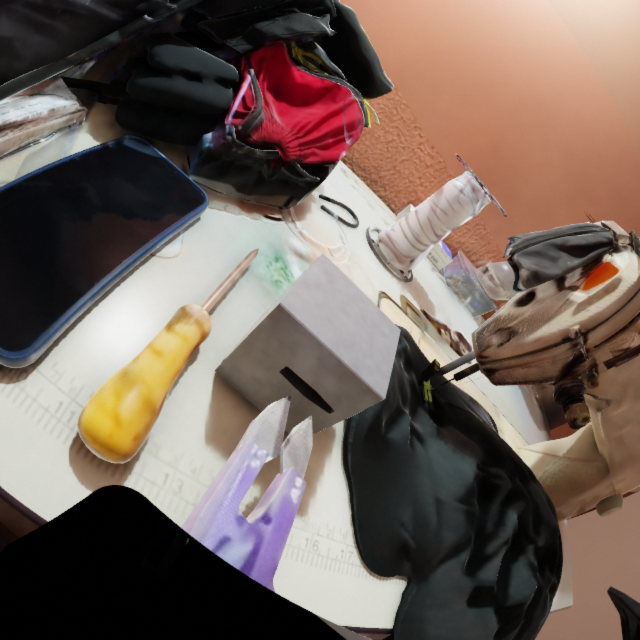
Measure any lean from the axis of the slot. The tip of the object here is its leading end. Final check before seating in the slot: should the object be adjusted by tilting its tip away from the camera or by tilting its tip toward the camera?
It should be adjusted by tilting its tip 16° toward the camera.
